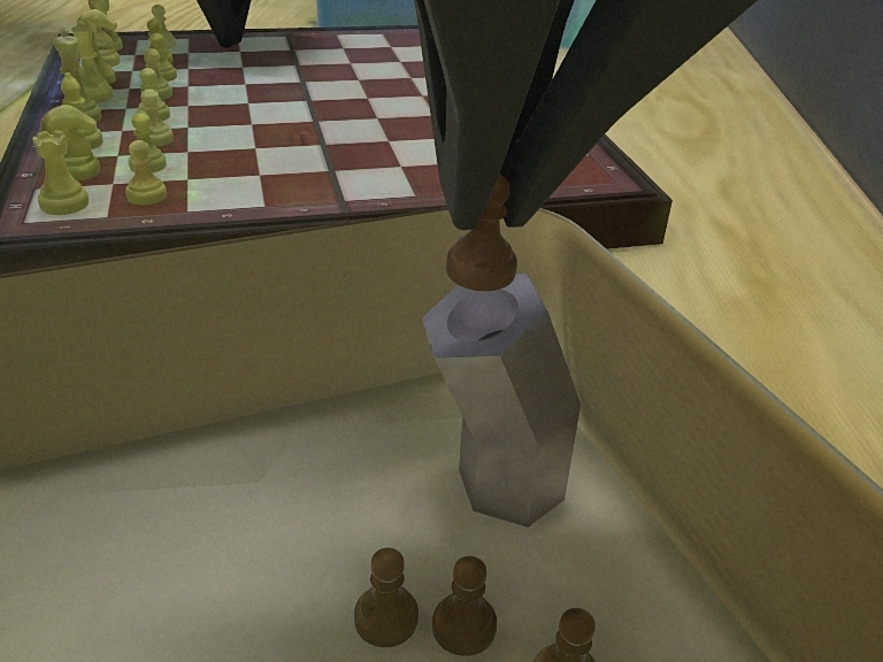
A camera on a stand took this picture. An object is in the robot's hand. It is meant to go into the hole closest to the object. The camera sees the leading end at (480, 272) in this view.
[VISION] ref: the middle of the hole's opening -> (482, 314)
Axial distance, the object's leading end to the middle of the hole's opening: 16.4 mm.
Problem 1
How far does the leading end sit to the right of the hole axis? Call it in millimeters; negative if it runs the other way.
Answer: 3

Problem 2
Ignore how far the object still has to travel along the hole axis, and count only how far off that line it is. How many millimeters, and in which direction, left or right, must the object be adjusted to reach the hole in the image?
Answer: 3 mm, left

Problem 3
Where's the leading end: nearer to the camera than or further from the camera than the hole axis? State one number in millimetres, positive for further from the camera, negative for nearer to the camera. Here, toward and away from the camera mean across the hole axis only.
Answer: -9

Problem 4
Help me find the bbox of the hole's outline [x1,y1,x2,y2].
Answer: [446, 288, 518, 341]

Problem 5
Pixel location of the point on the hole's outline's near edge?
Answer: (491, 337)

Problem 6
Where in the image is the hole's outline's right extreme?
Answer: (516, 299)

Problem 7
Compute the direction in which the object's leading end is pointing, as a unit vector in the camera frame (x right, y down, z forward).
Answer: [-0.06, 0.80, 0.60]

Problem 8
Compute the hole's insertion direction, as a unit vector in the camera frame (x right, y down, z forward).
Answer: [0.33, 0.70, 0.63]

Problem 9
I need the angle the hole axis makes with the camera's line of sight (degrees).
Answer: 51°

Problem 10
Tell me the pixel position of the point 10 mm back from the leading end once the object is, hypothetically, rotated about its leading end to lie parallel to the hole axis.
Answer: (463, 231)

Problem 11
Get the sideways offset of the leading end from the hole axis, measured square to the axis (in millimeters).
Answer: 9 mm
